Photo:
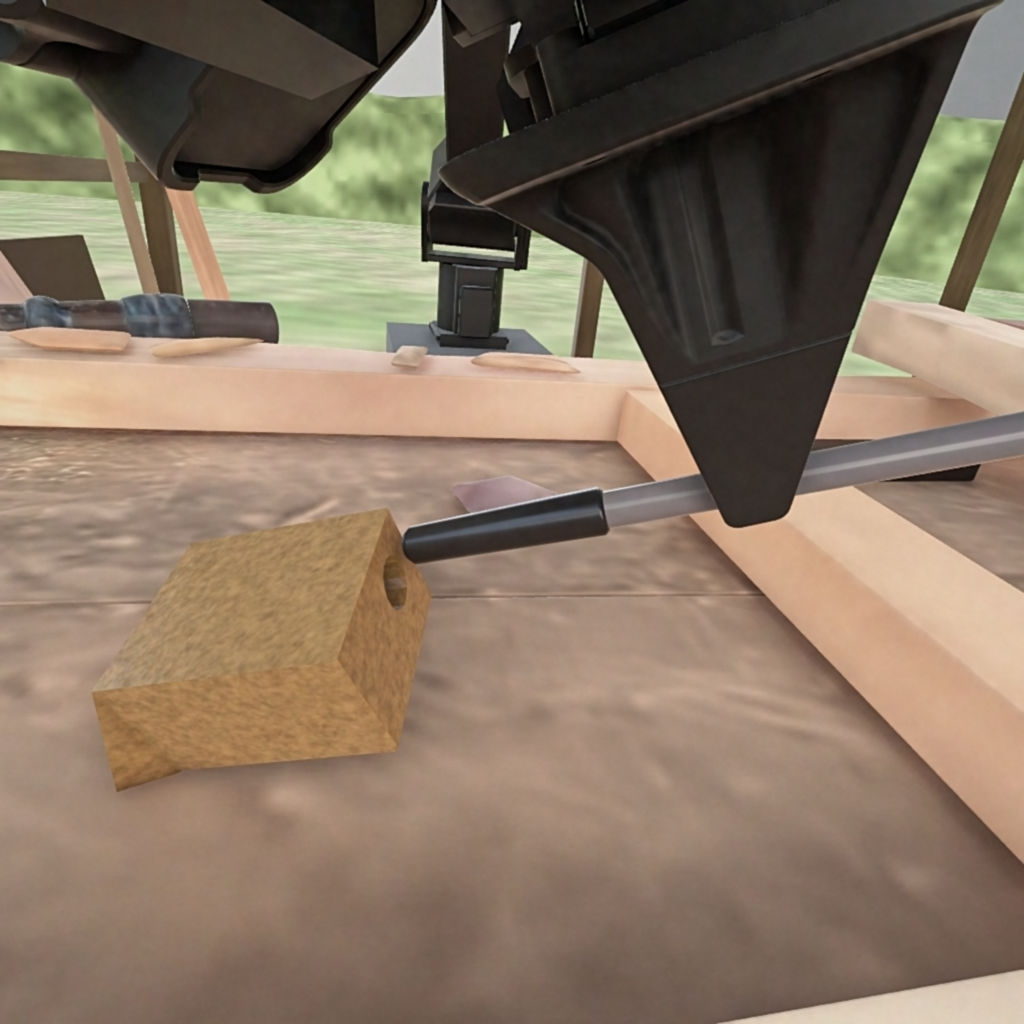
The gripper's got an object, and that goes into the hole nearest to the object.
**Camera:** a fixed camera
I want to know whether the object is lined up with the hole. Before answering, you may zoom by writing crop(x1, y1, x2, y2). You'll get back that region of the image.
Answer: crop(330, 420, 560, 650)
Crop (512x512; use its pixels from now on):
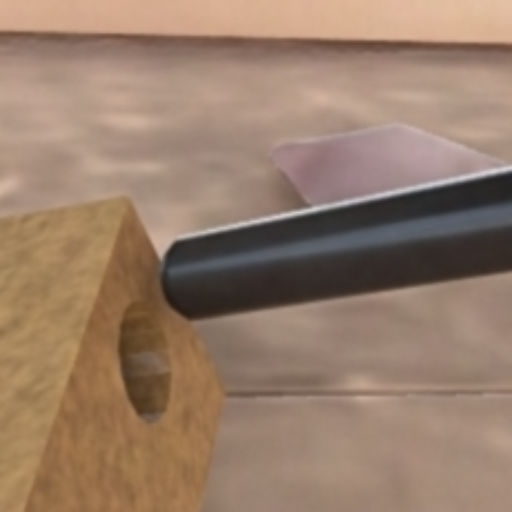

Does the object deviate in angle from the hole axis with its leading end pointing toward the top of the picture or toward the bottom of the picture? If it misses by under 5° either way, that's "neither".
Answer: neither

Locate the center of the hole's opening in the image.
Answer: (145, 361)

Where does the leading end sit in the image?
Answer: (173, 282)

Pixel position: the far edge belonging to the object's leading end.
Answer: (190, 280)

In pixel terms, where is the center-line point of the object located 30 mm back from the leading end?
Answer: (470, 227)

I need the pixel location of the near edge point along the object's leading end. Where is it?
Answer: (155, 283)

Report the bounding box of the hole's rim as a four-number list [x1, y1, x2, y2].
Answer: [118, 300, 171, 423]

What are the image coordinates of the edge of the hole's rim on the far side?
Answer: (169, 356)

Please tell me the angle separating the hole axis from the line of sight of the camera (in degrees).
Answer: 66°

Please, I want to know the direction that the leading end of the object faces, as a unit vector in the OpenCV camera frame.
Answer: [-0.95, 0.18, 0.24]

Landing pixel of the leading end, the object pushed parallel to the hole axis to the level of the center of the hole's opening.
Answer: (131, 288)
